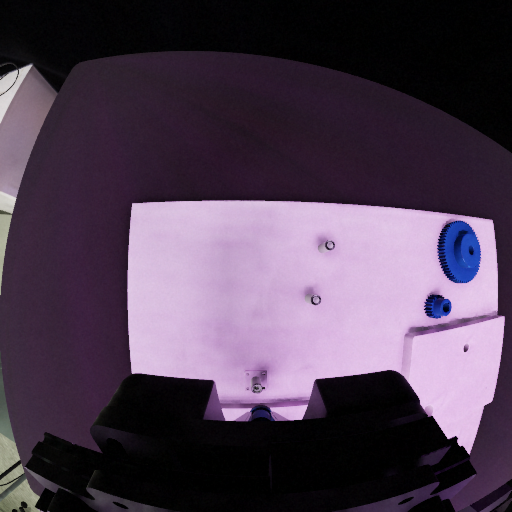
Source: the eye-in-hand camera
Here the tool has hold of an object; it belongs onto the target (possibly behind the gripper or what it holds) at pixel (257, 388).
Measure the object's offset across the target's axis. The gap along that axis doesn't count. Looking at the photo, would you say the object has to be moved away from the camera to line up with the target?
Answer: No
